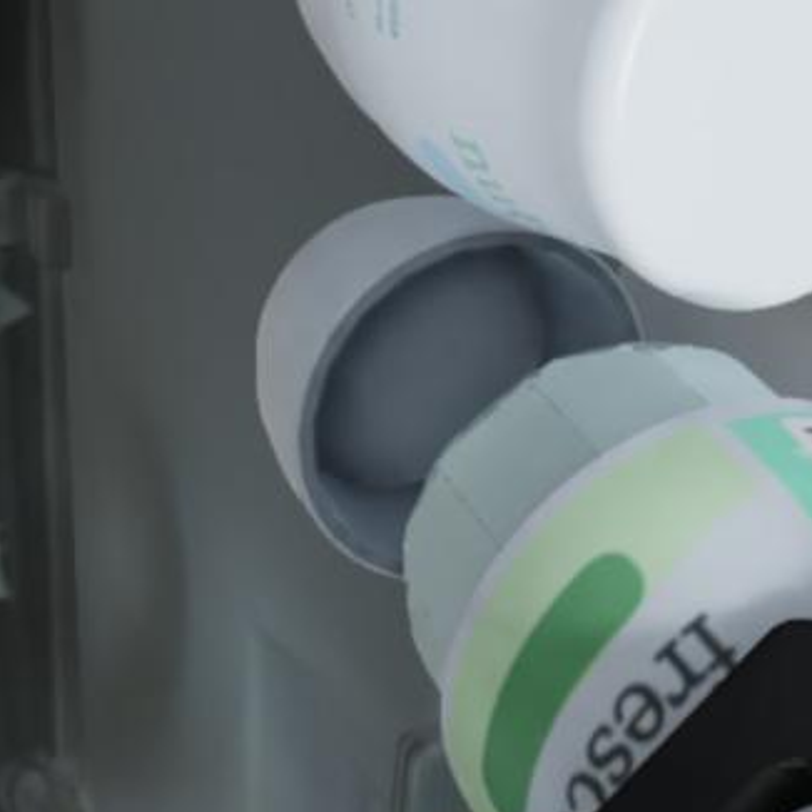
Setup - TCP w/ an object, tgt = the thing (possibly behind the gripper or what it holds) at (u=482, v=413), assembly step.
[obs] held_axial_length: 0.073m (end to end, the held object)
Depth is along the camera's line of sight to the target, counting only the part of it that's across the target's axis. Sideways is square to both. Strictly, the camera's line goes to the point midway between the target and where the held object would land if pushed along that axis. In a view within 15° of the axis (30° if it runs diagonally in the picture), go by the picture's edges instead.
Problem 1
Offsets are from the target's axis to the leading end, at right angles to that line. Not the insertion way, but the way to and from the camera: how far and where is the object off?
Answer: 18.5 mm too close to the camera

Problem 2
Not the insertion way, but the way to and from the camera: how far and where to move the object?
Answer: 18.5 mm farther from the camera

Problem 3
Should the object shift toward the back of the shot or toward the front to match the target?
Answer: Toward the back

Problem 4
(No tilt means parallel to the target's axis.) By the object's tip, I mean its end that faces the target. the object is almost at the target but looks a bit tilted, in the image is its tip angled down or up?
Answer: its tip is angled up.

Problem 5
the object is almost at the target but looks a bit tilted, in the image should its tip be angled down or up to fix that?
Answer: its tip should be angled down.
